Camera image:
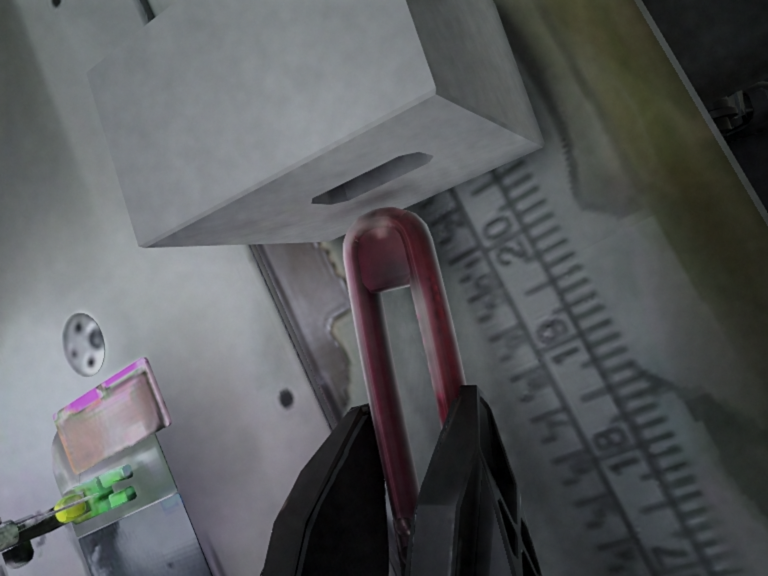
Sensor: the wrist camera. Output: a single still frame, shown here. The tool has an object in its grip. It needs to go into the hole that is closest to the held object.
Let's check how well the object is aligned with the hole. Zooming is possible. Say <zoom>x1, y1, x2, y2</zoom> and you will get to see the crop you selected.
<zoom>230, 30, 670, 470</zoom>
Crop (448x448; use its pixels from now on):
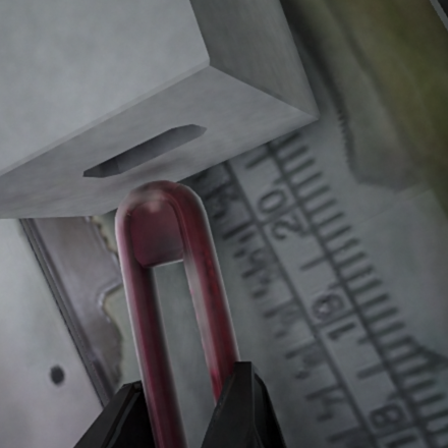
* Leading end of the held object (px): x=152, y=183
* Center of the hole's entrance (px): x=143, y=153
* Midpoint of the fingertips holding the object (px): x=196, y=373
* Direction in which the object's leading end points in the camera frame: [-0.19, -0.98, 0.07]
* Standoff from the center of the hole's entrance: 2 mm
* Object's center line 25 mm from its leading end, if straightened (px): x=191, y=300
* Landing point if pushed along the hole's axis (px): x=148, y=172

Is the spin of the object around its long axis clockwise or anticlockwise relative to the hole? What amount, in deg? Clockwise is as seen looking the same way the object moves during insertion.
5 degrees clockwise

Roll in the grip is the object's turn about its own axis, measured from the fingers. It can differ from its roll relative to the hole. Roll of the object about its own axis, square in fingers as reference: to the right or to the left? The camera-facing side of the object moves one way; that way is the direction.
Right

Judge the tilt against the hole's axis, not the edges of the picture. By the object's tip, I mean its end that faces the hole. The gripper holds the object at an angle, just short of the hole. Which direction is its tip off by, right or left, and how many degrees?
Right, 7 degrees

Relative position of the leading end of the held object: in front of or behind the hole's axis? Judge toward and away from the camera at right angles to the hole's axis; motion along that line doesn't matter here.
Behind
